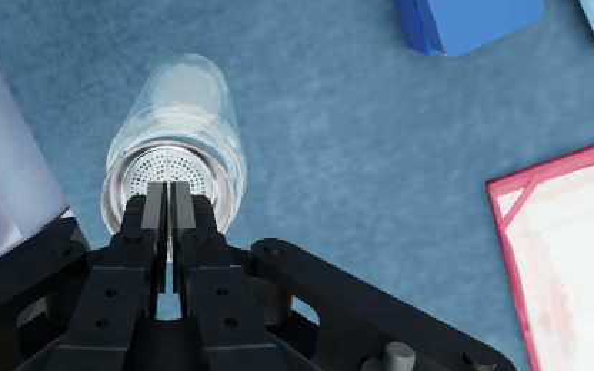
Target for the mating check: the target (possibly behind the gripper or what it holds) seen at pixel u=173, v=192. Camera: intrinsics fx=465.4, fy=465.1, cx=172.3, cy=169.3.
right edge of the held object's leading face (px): (219, 196)
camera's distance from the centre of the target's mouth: 20.3 cm
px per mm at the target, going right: 2.3
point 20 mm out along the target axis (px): (170, 213)
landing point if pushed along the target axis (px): (169, 179)
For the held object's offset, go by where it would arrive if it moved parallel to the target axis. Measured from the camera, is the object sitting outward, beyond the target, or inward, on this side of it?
Inward
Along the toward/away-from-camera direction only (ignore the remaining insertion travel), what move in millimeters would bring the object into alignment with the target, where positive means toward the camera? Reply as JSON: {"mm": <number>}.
{"mm": -5.5}
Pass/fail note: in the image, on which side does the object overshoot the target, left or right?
Left
